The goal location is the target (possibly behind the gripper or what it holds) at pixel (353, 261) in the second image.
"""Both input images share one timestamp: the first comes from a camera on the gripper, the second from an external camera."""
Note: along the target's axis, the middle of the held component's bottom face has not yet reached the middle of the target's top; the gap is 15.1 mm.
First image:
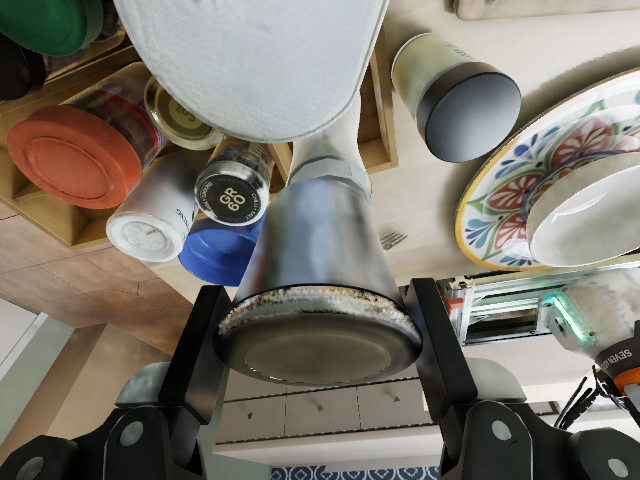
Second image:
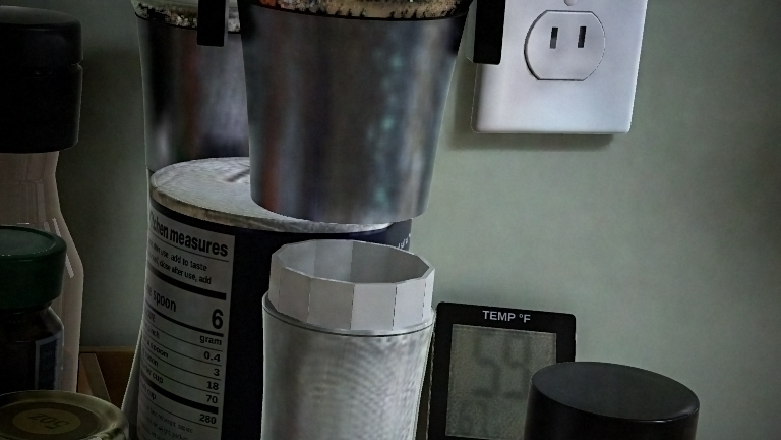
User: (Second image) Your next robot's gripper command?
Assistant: Move the held component 5 mm right and 5 mm to the near side. Then slide it straight on.
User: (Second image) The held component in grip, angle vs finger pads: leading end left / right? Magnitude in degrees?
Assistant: right, 0.3°
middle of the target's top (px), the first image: (328, 209)
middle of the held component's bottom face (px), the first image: (319, 221)
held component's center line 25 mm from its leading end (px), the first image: (318, 264)
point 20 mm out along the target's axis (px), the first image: (330, 236)
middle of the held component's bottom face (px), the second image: (339, 200)
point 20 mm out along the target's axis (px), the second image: (359, 188)
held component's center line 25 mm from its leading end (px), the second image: (345, 109)
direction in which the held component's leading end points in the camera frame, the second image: [-0.07, 0.96, 0.27]
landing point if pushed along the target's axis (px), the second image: (334, 254)
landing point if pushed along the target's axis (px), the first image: (318, 200)
